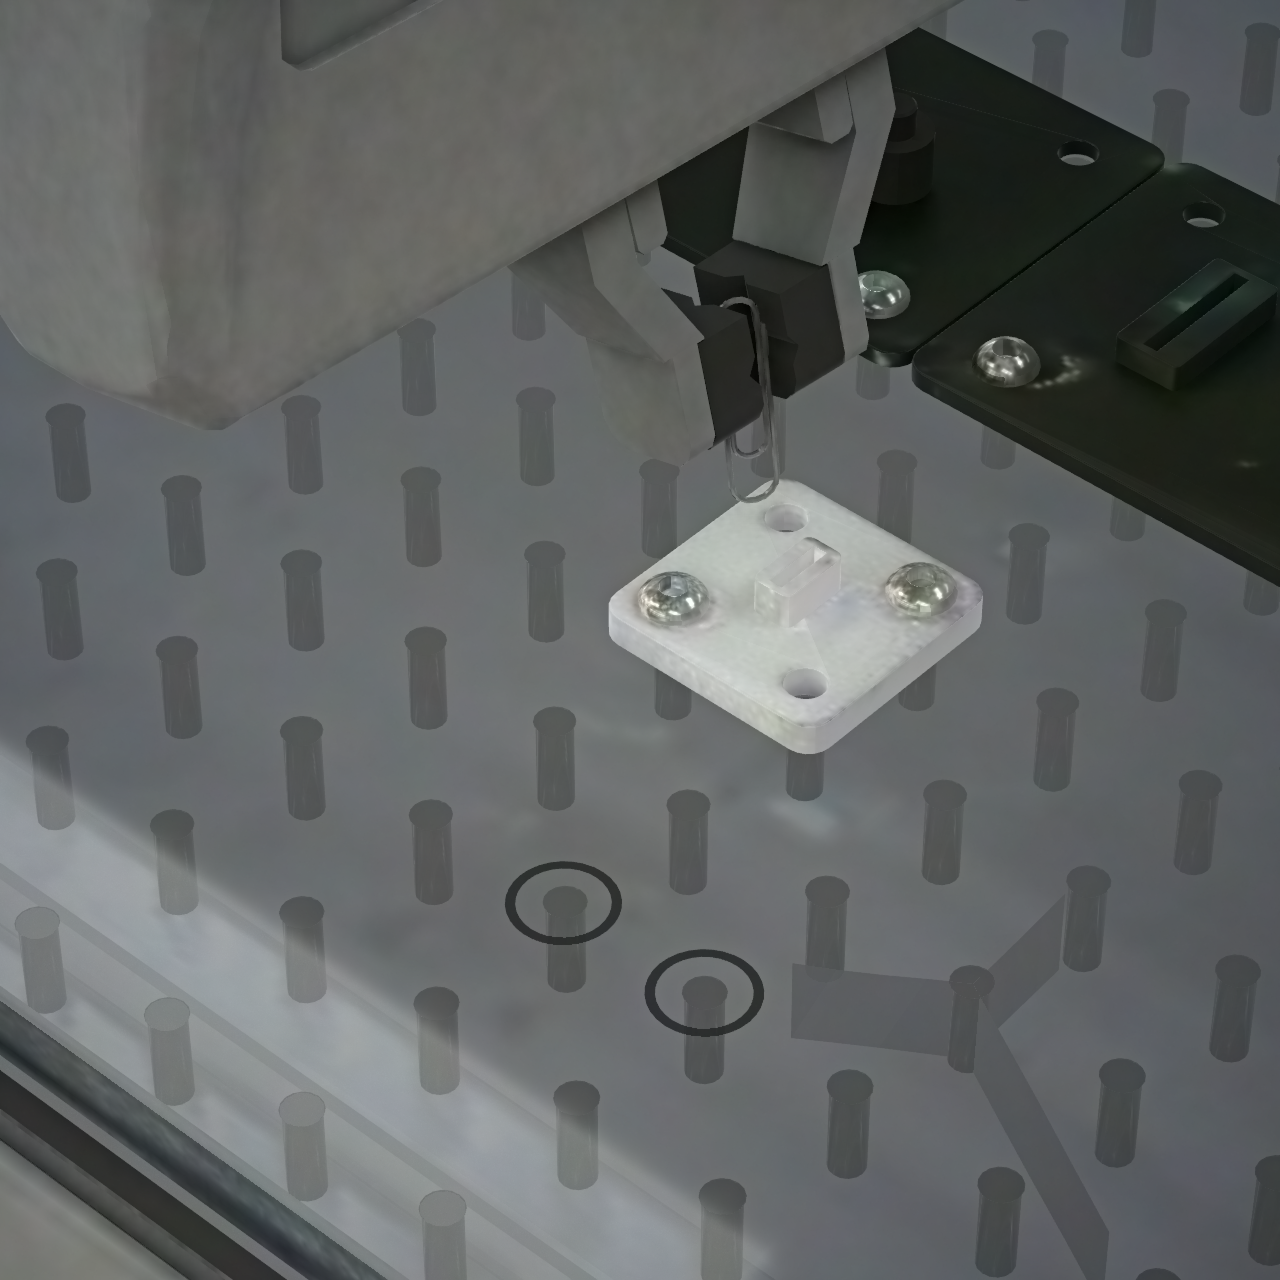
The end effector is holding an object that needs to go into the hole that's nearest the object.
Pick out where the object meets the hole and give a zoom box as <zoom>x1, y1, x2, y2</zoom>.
<zoom>620, 330, 900, 610</zoom>
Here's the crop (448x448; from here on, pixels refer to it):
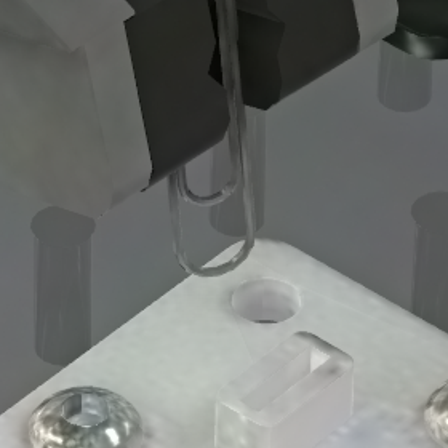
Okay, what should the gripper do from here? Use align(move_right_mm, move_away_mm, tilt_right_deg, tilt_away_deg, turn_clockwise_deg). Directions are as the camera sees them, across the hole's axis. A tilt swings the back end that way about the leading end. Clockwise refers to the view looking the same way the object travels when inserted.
align(6.1, -6.7, 5, -5, -30)
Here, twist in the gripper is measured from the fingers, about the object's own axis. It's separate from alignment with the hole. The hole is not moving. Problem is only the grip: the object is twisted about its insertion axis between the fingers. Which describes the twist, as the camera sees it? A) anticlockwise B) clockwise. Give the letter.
B
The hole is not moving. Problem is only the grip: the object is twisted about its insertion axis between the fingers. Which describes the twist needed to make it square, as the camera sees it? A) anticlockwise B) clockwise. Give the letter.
A
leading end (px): (218,275)
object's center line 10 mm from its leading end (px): (209,182)
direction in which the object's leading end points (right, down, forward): [0.09, 0.79, 0.60]
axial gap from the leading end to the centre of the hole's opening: 5.9 mm
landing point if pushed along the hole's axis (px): (217,325)
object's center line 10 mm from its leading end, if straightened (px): (220,188)
